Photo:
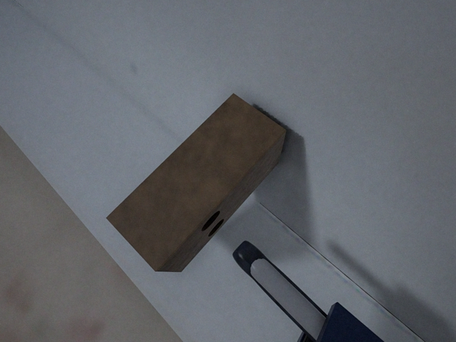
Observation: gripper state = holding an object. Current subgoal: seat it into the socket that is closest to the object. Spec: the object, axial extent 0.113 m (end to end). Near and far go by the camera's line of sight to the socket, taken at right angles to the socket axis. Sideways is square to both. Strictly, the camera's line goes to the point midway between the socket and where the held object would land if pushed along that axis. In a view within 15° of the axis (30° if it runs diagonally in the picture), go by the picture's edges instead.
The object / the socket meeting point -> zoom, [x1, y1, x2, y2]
[190, 180, 330, 320]
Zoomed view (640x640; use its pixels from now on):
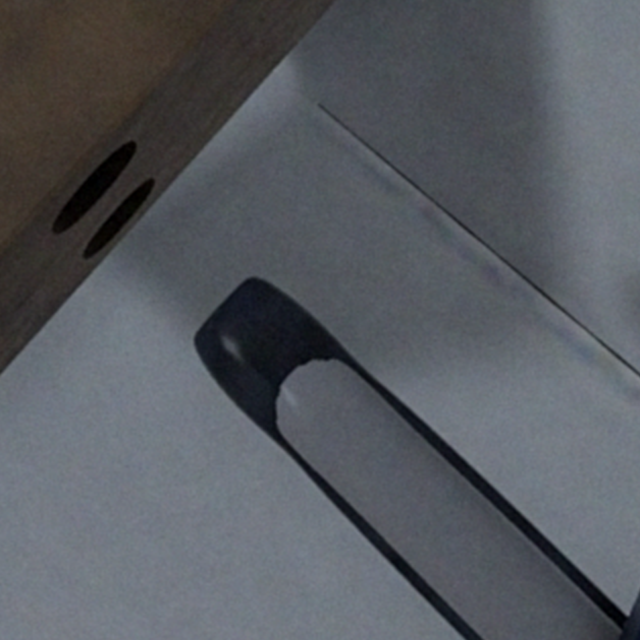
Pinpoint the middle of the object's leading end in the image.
(222, 307)
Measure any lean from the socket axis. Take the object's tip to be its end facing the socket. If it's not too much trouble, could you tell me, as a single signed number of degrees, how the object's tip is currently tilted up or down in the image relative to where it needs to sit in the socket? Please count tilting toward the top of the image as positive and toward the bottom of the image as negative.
+2°
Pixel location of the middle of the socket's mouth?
(95, 187)
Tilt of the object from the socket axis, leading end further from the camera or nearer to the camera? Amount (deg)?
Further, 2 degrees
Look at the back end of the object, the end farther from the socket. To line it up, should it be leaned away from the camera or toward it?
Away
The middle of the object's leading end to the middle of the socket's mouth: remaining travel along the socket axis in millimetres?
16.4 mm
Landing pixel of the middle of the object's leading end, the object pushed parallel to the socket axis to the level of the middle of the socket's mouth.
(94, 189)
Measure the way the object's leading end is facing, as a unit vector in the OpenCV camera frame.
[-0.71, -0.62, 0.33]
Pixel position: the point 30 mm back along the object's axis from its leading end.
(479, 562)
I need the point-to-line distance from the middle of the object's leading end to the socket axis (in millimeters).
0.4 mm
